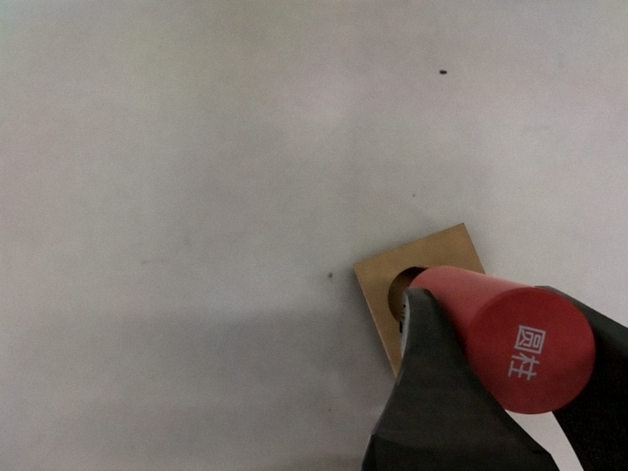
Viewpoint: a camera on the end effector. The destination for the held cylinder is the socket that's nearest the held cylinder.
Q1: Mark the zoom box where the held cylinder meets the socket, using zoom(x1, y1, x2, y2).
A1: zoom(320, 200, 550, 430)
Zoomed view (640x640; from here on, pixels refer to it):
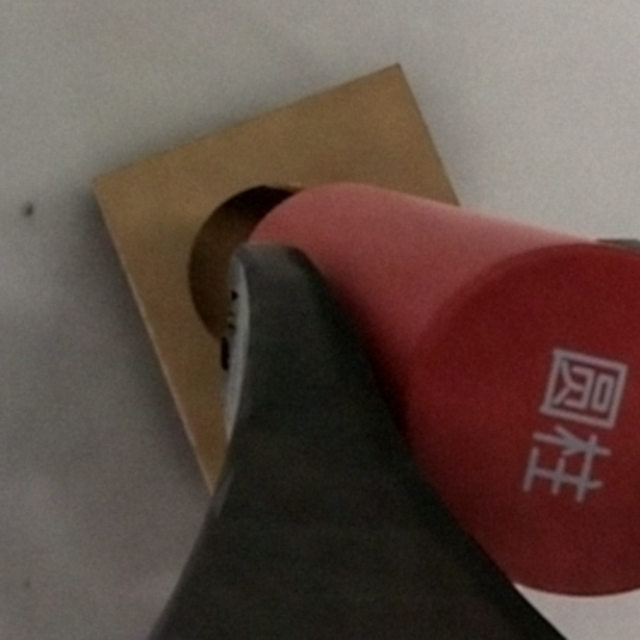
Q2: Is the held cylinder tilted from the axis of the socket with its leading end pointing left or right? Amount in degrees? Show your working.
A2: Leading end at (344, 289)
50 mm back along its center line: (511, 393)
If it were straight, that would be at (473, 328)
The difference has a component of 36.9 px right
At about 11.69 px/mm, that's 36.9 / 11.69 = 3.2 mm
Its tail end leans asin(3.2 / 50) = 4° that way, so its leading end points left
Final answer: 4° left
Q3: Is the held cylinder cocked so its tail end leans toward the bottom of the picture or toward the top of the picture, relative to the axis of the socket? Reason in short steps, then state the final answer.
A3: Leading end at (344, 289)
50 mm back along its center line: (511, 393)
If it were straight, that would be at (473, 328)
The difference has a component of 66.0 px toward the bottom of the picture
At about 11.48 px/mm, that's 66.0 / 11.48 = 5.7 mm
Its tail end leans asin(5.7 / 50) = 7° that way, so its leading end points toward the top of the picture
Final answer: down
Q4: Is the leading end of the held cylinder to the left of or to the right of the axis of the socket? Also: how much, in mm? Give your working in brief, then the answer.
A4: Leading end at (344, 289), socket at (285, 275)
Gap along the axis ≈ 27.9 mm
Pushed straight in, it lands at (304, 277)
Its miss has a component of 18.9 px right
Scale that way ≈ 6.46 px/mm
Offset = 18.9 / 6.46 = 2.9 mm
Final answer: 2.9 mm right
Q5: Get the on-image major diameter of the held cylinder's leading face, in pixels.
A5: 219
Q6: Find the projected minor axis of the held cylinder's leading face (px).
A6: 211
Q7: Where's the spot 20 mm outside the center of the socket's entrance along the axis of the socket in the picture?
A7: (310, 283)
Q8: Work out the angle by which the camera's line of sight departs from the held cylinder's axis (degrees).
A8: 19
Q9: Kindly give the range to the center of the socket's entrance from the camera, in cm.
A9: 18.6 cm
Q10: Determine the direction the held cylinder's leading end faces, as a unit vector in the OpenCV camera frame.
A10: [0.03, -0.02, 1.00]
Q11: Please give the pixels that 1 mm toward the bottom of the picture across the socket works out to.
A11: 6.4
